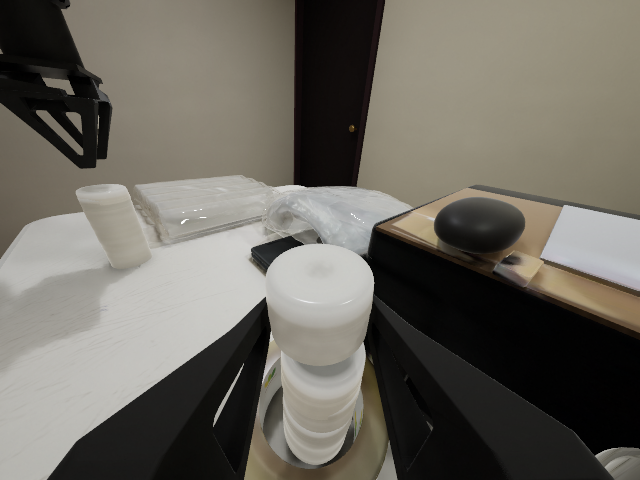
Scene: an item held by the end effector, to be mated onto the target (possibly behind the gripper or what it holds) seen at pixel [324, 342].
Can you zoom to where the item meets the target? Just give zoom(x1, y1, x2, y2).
zoom(260, 250, 460, 450)
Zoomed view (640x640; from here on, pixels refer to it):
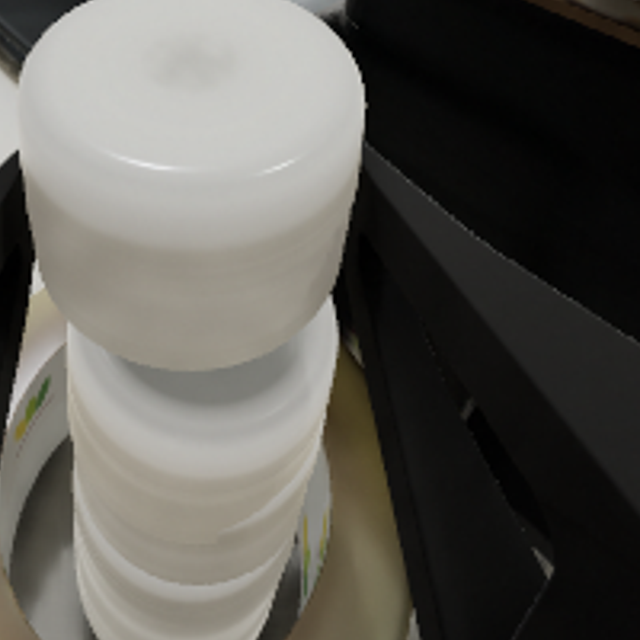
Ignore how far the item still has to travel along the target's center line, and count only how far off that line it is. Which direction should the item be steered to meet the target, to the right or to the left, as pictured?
It should be steered to the right.
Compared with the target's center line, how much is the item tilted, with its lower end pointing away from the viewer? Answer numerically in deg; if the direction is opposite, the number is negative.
1
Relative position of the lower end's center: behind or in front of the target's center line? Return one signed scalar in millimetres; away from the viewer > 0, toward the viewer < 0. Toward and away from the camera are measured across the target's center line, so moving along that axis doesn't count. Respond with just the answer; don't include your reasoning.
-0.6
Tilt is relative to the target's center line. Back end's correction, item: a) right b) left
a
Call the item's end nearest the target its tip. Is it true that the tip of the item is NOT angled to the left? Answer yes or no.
yes
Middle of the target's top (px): [205, 295]
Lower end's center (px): [189, 215]
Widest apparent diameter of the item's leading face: 308 px
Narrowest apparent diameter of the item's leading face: 257 px
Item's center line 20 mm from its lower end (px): [190, 130]
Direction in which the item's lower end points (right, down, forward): [-0.01, 0.87, 0.49]
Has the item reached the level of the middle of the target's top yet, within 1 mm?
No
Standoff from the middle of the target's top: 22.3 mm
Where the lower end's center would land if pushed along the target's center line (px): [181, 295]
